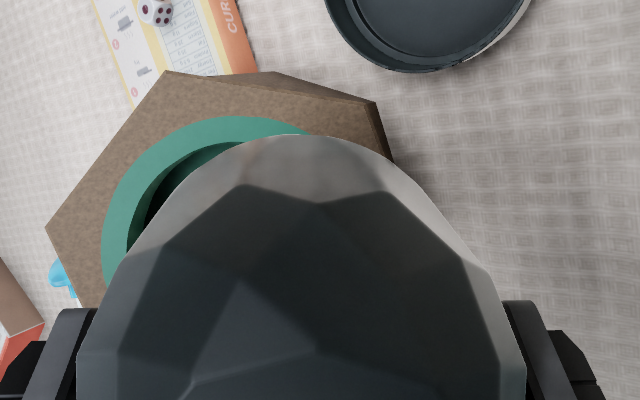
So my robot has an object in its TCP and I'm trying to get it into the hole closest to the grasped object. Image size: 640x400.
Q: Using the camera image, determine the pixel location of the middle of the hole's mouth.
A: [242, 255]

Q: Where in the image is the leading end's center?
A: [299, 289]

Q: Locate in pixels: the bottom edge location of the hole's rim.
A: [244, 363]

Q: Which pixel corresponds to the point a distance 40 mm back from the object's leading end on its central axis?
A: [302, 391]

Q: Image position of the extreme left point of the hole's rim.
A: [126, 257]

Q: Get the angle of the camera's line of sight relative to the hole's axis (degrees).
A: 15 deg

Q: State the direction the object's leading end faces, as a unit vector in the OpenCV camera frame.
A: [-0.05, -0.26, 0.96]

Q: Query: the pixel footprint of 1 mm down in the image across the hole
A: 2.8

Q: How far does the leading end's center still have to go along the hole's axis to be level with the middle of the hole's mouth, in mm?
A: Unclear from nearly end-on: roughly 46 to 66 mm. A look from the side would help.

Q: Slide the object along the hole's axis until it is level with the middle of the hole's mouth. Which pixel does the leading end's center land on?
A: [297, 237]

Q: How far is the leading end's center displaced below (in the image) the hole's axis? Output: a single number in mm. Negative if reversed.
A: -6

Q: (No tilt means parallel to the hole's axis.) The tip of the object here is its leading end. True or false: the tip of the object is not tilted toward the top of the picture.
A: False

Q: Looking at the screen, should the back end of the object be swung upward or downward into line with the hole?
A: upward

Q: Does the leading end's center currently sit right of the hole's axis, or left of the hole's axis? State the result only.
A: right

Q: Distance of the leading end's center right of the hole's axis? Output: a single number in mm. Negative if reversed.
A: 19

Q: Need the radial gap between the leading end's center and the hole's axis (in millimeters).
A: 20 mm

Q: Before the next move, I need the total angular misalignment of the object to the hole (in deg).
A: 7 deg
